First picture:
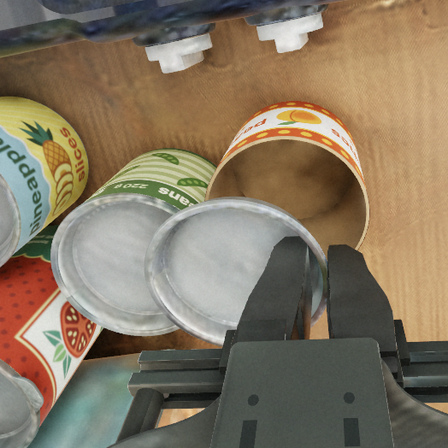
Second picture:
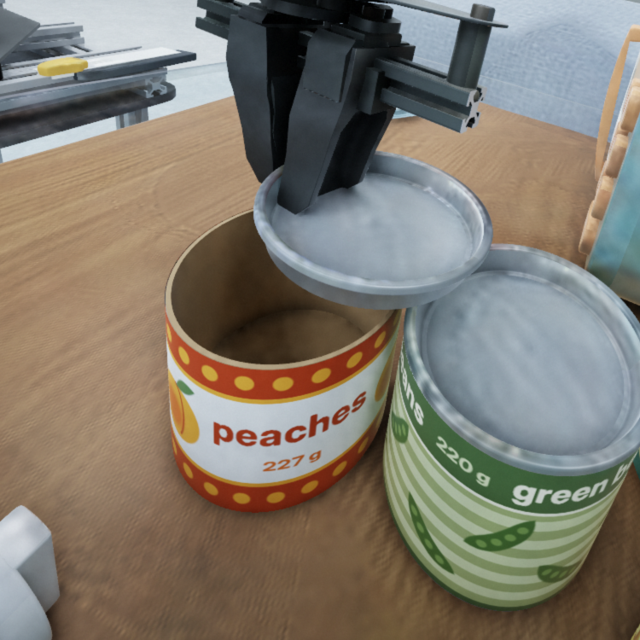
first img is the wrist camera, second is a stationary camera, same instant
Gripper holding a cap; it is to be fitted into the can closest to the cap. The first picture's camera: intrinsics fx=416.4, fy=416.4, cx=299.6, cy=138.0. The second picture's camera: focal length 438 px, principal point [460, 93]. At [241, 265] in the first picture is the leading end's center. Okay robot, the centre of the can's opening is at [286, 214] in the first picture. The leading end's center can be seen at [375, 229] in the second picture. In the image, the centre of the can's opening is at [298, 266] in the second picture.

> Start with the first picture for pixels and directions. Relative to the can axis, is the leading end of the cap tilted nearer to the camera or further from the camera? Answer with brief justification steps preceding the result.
Leading end at [241, 265]
10 mm back along its center line: [236, 284]
If it were straight, that would be at [236, 282]
The difference has a component of 1.9 px further from the camera
At about 2.34 px/mm, that's 1.9 / 2.34 = 0.8 mm
Its rear end leans asin(0.8 / 10) = 5° that way, so its leading end points nearer to the camera
Final answer: Nearer
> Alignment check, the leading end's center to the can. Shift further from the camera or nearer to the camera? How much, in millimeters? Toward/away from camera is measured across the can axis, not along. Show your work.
The first picture: leading end at [241, 265], can at [286, 214]
The second picture: leading end at [375, 229], can at [298, 266]
Let g be the gap along the axis, d the offset away from the first picture's camera, and s the offset to the right in the first picture
s ≈ -12.7 mm
In the first picture it looks 21.0 mm out along the axis: 0.49 g + 0.87 d + 0.07 s = 21.0
In the second picture it looks 8.8 mm out along the axis: 0.74 g + 0.32 d + 0.59 s = 8.8
Solving: g = 14.7 mm, d = 16.9 mm
Final answer: Nearer, 16.9 mm
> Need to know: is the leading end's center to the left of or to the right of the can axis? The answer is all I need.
Left
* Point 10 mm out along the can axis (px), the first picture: [284, 227]
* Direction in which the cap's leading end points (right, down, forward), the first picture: [0.06, -0.40, 0.92]
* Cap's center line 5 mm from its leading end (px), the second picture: [378, 215]
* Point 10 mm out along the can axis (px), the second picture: [299, 238]
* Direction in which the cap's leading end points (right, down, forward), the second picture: [-0.24, 0.93, 0.28]
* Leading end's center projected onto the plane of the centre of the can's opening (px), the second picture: [369, 269]
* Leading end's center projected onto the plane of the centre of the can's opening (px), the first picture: [247, 242]
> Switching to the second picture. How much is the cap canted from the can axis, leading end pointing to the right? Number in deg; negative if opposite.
-4
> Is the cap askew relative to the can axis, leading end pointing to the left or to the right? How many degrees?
Left, 4°
